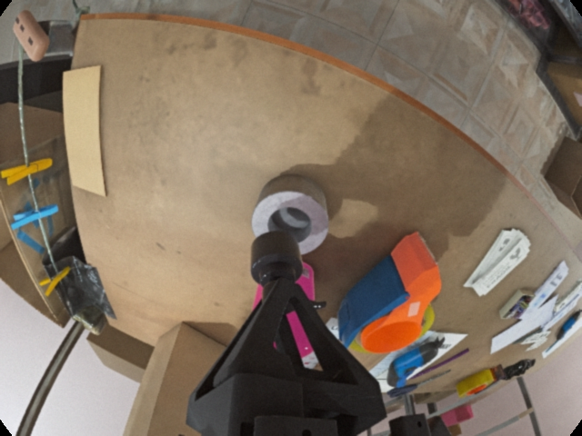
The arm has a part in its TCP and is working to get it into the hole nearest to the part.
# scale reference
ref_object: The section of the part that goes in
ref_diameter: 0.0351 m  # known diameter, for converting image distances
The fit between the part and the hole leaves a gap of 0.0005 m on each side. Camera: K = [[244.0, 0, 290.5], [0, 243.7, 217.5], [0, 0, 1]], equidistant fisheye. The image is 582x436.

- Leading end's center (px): (274, 249)
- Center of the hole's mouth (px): (289, 226)
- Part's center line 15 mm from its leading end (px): (276, 265)
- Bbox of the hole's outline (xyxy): [267, 207, 311, 244]
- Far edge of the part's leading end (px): (272, 266)
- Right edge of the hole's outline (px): (311, 229)
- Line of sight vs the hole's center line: 33.9°
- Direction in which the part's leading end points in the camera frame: [-0.11, -0.59, 0.80]
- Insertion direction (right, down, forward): [0.05, -0.52, 0.85]
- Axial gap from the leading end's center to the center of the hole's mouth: 29.1 mm
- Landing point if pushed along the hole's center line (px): (278, 227)
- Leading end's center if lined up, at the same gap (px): (287, 249)
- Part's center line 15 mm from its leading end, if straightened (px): (272, 263)

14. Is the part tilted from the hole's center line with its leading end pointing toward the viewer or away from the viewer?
Toward

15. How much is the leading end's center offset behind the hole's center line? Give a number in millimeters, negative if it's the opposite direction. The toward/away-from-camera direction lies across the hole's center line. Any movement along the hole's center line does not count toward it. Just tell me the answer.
2.3

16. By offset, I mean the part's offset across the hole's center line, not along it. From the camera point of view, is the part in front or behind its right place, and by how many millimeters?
Behind, 2.3 mm

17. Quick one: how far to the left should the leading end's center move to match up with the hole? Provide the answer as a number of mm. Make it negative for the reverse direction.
-8.7

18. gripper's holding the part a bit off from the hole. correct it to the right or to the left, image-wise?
to the right
